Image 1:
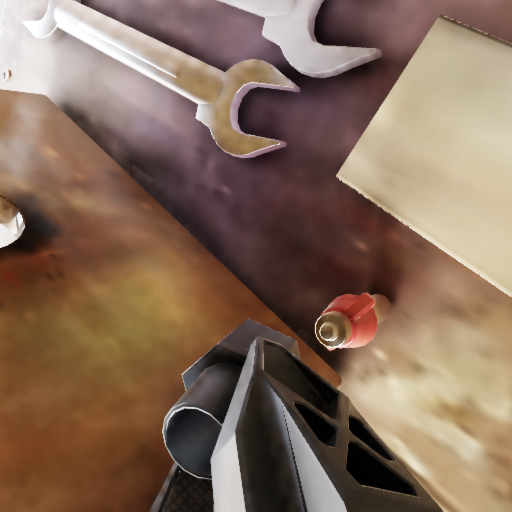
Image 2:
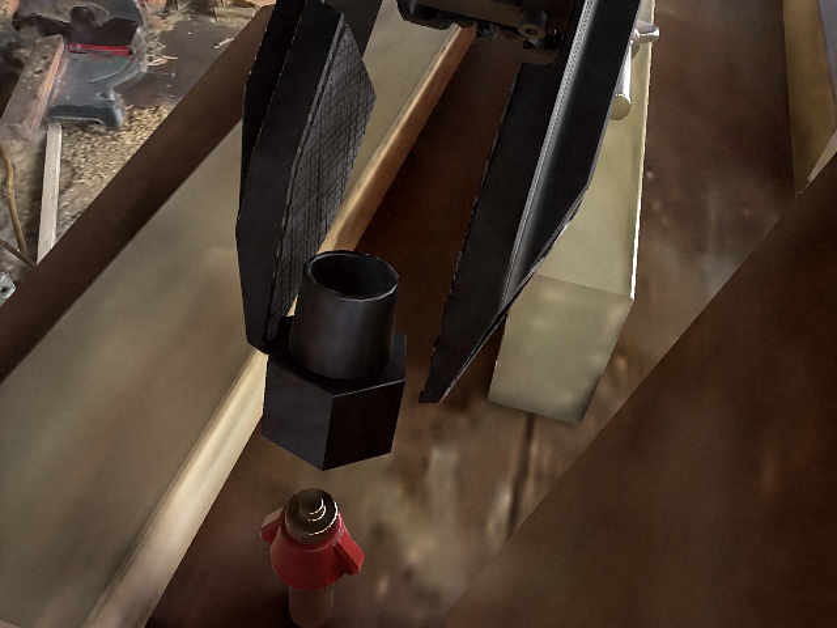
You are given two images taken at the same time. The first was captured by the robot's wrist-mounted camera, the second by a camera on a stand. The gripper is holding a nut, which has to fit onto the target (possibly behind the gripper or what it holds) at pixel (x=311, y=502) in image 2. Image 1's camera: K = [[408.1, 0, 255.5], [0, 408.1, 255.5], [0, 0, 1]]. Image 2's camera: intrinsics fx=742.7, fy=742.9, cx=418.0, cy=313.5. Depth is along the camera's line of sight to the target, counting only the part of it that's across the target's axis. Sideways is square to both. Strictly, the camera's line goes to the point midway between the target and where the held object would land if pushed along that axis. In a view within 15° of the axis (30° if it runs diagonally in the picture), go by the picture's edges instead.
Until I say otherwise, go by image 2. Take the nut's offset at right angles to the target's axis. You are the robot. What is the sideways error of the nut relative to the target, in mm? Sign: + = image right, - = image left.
+3 mm
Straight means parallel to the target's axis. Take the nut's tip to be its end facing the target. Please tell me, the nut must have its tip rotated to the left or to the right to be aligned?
To the right.
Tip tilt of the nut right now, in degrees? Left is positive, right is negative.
+5.2°
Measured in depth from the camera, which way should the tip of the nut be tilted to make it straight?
Away from the camera
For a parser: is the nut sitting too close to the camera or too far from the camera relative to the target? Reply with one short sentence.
It is too close to the camera.
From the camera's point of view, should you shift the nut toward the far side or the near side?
The far side
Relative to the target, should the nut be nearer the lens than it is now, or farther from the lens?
Farther
